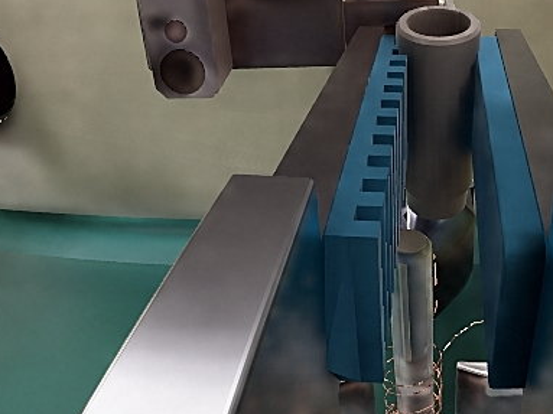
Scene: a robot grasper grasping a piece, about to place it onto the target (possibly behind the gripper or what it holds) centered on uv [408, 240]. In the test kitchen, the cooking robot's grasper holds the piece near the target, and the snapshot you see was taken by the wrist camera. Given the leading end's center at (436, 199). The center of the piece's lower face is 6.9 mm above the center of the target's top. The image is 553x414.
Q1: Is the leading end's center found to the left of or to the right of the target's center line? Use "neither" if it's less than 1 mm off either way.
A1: right
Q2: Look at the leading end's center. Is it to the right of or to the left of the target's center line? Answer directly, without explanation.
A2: right
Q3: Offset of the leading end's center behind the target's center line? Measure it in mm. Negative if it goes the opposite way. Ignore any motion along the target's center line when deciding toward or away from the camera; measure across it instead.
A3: 1.5
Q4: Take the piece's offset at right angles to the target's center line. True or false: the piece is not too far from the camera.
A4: False
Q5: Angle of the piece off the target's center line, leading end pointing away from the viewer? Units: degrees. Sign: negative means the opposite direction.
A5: 6
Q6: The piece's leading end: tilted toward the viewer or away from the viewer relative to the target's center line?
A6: away
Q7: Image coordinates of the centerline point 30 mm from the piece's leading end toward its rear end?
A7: (438, 25)
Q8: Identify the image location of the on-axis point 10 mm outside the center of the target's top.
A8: (406, 189)
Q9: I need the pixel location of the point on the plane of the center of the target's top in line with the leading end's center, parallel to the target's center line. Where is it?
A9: (436, 234)
